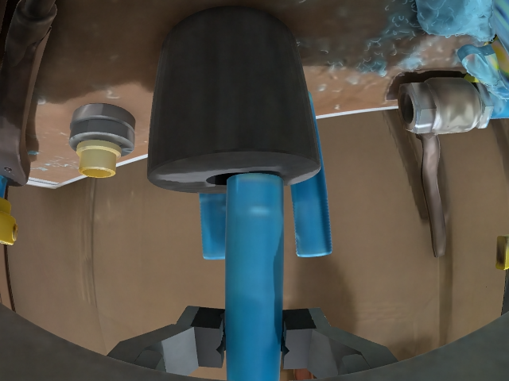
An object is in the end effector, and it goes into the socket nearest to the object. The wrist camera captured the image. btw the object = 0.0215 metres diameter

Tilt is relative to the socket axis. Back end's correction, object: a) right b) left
a
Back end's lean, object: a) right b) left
b
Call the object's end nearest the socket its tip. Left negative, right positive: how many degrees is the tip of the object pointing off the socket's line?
5°
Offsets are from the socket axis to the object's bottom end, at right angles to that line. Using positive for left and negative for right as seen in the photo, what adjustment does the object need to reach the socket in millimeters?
+8 mm
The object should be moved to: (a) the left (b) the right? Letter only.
a
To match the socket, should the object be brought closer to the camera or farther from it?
Farther
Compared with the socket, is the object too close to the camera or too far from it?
Too close
